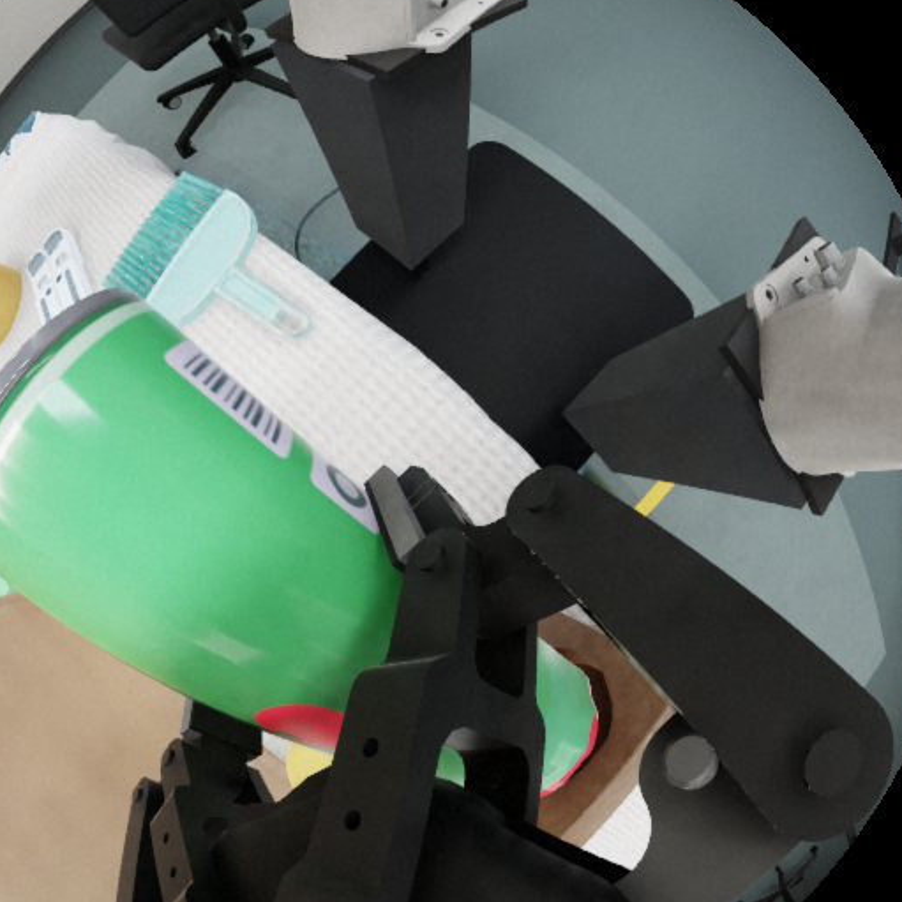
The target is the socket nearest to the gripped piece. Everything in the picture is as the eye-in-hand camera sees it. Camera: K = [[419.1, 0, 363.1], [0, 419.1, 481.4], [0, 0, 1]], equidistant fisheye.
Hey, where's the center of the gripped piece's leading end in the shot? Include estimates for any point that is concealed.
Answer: [524, 725]
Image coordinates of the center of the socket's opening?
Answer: [540, 716]
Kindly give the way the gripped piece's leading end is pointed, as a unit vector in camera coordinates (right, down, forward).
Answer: [0.69, 0.60, 0.41]
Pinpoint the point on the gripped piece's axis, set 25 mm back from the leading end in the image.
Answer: [498, 714]
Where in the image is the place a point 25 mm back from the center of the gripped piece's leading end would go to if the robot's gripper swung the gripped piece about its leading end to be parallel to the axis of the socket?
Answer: [497, 712]
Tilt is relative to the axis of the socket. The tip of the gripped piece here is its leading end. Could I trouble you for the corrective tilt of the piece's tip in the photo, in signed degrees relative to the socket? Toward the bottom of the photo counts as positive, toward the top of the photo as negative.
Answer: +2°
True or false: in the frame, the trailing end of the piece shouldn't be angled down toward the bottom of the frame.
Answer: True
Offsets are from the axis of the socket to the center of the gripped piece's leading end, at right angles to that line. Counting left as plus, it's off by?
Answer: 3.3 mm
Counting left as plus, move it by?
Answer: -3.3 mm
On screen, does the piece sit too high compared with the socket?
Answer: No
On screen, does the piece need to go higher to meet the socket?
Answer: Yes
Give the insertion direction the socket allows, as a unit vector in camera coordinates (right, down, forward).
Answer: [0.69, 0.61, 0.38]
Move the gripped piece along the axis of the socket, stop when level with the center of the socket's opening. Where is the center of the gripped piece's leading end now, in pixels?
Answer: [538, 732]
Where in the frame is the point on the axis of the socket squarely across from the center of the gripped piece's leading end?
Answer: [526, 708]
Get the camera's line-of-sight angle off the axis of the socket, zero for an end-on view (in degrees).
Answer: 29
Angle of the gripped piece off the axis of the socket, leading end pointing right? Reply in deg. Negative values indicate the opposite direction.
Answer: 0
